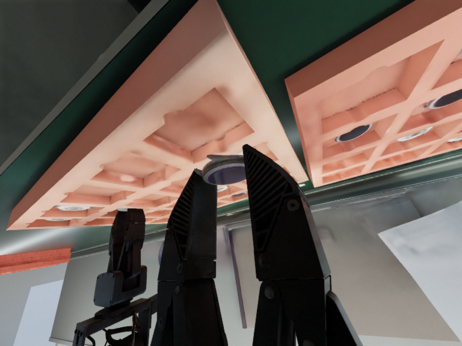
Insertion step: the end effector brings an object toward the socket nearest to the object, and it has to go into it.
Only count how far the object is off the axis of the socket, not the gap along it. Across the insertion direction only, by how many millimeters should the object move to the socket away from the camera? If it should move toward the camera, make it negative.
+2.7 mm

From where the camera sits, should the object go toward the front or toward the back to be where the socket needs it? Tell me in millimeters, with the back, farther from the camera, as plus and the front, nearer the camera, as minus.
+2.7 mm

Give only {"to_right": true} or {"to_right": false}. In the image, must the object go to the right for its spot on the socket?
{"to_right": false}

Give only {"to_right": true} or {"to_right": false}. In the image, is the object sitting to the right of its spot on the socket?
{"to_right": true}

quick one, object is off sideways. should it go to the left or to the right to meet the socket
to the left
